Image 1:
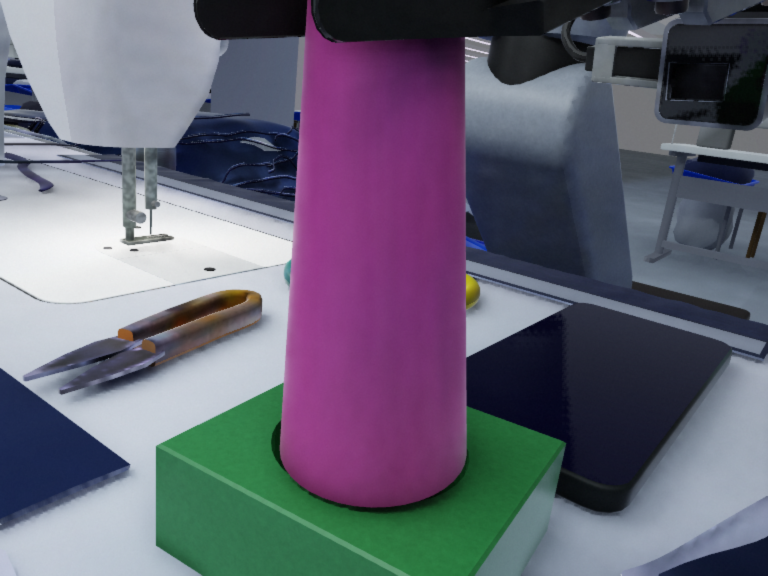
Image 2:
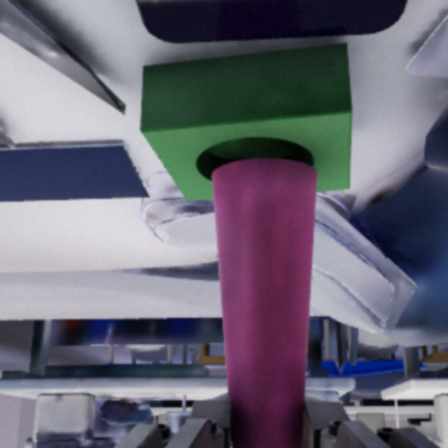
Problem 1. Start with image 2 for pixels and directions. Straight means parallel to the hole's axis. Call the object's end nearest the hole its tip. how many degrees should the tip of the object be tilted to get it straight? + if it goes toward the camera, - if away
-6°

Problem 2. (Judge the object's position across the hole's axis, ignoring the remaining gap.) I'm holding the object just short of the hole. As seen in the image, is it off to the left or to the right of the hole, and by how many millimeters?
To the right, 3.5 mm

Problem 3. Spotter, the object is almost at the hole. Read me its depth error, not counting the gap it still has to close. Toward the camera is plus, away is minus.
-3.7 mm
